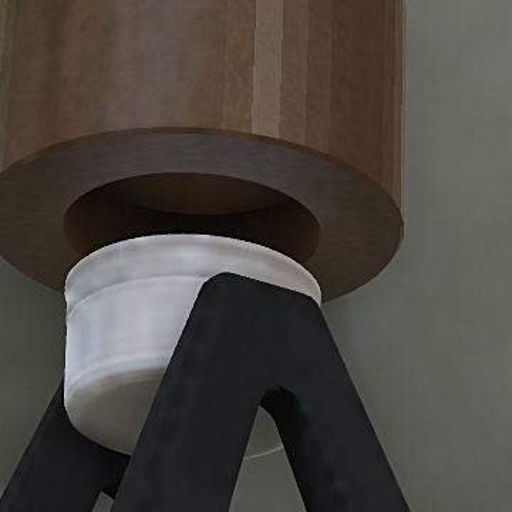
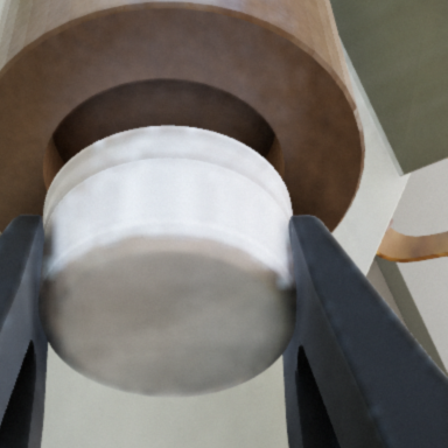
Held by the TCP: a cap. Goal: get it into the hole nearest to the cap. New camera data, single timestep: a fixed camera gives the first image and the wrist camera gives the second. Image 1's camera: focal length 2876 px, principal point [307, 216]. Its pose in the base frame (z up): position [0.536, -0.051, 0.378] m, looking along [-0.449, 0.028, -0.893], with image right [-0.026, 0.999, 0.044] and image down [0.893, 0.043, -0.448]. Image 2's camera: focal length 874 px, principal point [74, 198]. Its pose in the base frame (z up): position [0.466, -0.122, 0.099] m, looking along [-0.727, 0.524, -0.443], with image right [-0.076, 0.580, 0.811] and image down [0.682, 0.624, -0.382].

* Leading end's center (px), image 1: [193, 289]
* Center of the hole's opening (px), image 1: [192, 232]
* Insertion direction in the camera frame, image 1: [0.03, -0.89, 0.45]
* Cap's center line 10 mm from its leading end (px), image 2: [166, 278]
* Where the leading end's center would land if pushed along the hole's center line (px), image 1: [196, 231]
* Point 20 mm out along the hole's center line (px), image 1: [184, 380]

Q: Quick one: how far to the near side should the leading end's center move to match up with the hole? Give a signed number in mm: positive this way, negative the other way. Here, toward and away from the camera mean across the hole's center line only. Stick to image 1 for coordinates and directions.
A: -0.3
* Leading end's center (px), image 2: [165, 220]
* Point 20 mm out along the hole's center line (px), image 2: [161, 289]
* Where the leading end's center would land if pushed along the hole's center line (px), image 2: [165, 178]
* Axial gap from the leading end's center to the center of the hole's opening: 8.0 mm
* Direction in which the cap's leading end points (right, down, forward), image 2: [0.07, -0.68, 0.73]

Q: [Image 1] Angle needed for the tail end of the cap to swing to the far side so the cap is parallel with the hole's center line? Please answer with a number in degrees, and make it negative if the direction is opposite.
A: 0

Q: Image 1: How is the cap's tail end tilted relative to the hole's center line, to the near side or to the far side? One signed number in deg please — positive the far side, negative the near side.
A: 0
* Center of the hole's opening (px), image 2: [162, 176]

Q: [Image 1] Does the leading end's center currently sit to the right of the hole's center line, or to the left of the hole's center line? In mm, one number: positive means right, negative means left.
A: 0.5
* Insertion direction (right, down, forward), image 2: [0.08, -0.68, 0.73]

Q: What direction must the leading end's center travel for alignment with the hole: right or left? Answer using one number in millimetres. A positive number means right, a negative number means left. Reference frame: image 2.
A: -0.5

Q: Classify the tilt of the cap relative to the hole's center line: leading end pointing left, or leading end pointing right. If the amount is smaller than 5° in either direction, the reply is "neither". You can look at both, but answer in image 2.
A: neither

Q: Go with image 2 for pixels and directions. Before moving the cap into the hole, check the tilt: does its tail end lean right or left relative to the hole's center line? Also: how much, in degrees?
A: 0°
